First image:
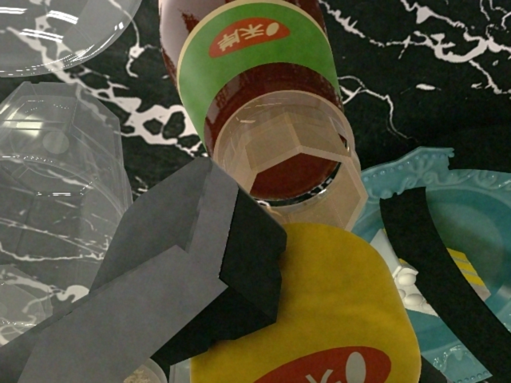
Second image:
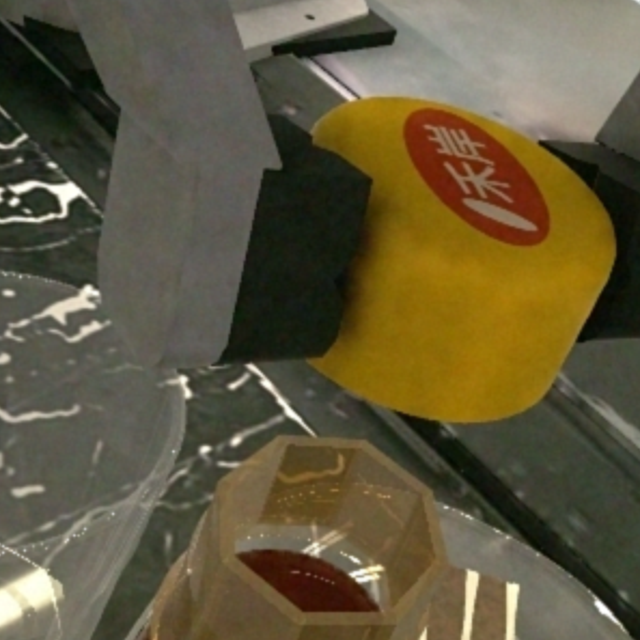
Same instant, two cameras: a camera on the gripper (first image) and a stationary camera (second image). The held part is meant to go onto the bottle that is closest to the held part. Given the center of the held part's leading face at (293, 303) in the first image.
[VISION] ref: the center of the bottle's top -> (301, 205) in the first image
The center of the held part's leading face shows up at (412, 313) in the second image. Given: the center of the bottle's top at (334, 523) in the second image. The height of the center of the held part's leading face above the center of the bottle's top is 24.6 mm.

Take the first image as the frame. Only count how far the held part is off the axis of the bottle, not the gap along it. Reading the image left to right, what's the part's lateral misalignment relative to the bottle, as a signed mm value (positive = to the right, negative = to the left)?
-6.3 mm
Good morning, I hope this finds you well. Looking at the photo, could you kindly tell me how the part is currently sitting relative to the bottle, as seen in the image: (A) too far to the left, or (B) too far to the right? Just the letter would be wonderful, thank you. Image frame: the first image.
A
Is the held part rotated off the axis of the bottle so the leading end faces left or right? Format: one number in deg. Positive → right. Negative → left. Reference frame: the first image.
4
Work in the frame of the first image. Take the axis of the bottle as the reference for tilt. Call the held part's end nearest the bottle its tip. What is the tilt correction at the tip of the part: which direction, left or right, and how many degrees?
Left, 4°
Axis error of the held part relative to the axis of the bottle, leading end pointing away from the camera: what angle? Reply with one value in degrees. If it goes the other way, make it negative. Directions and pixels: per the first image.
2
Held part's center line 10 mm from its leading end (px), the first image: (301, 352)
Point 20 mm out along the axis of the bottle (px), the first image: (326, 274)
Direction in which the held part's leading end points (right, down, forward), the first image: [-0.06, -0.53, 0.85]
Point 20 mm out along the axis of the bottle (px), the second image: (391, 388)
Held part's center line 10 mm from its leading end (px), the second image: (448, 232)
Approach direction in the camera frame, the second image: [-0.37, 0.80, 0.48]
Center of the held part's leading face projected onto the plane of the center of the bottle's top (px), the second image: (343, 478)
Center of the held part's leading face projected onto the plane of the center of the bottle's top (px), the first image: (269, 212)
